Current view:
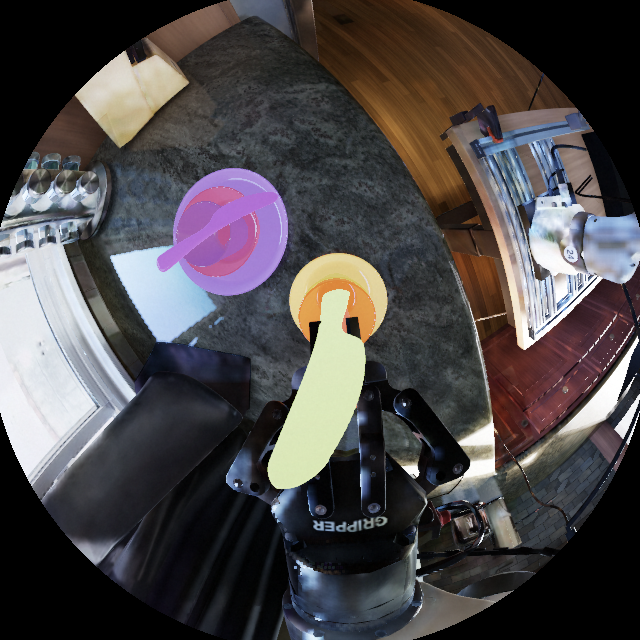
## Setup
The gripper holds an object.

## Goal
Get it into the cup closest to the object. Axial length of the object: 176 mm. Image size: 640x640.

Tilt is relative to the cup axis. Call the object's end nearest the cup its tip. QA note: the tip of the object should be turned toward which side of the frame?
Left

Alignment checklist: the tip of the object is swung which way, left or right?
right

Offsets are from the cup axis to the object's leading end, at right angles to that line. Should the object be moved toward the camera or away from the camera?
away from the camera

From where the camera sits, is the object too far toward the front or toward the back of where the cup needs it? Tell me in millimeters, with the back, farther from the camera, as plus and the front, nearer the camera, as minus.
-30.4 mm
